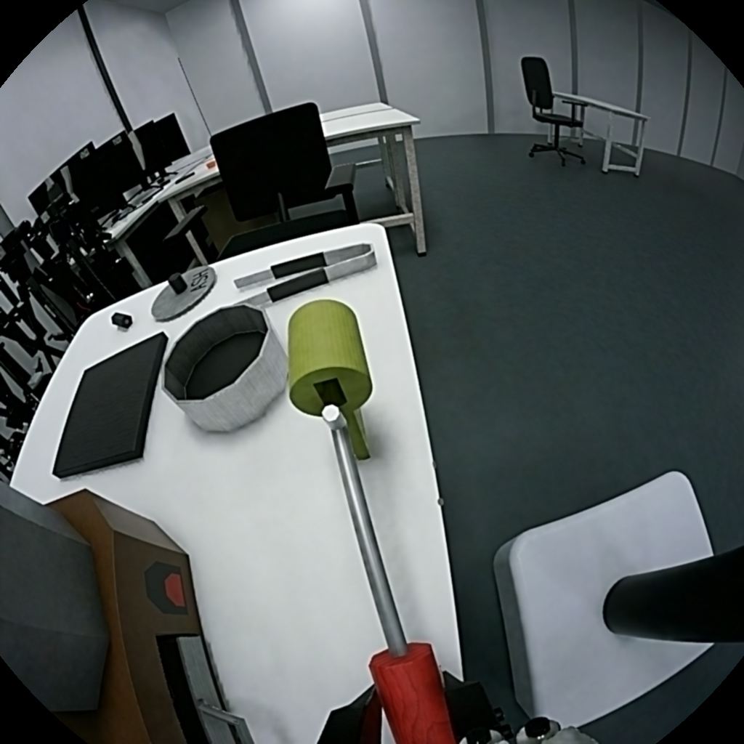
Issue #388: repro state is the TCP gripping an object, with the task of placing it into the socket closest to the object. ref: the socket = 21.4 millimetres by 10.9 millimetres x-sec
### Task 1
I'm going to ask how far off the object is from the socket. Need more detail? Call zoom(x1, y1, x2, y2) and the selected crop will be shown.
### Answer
zoom(190, 330, 450, 590)
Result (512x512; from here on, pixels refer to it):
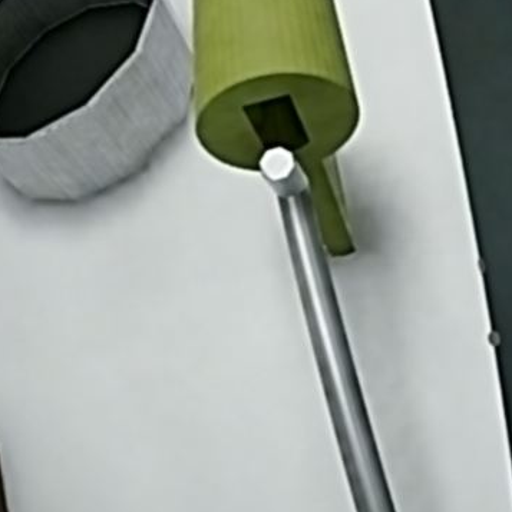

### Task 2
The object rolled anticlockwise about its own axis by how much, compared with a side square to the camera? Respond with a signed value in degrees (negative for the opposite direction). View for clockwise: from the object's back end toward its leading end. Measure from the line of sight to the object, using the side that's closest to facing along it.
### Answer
+8

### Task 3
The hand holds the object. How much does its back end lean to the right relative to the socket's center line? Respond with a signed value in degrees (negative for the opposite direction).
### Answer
+4

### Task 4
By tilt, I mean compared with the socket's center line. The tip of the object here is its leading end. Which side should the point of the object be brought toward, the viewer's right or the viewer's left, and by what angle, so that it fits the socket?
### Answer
The viewer's right, 4°

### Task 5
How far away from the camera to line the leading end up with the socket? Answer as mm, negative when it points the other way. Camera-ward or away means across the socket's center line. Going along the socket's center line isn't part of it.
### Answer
+2.9

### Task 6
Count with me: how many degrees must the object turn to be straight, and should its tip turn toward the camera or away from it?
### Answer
9 degrees, away from the camera.

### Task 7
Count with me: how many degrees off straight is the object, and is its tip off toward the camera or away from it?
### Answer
9 degrees, toward the camera.

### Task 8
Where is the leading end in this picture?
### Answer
[283, 164]

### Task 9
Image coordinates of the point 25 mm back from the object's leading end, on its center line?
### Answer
[308, 274]

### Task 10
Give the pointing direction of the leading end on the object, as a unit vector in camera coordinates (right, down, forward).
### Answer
[-0.25, -0.83, 0.50]

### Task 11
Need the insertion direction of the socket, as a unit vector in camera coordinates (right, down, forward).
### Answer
[-0.18, -0.76, 0.63]

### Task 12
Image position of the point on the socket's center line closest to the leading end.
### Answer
[284, 171]

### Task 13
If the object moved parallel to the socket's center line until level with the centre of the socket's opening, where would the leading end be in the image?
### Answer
[277, 119]
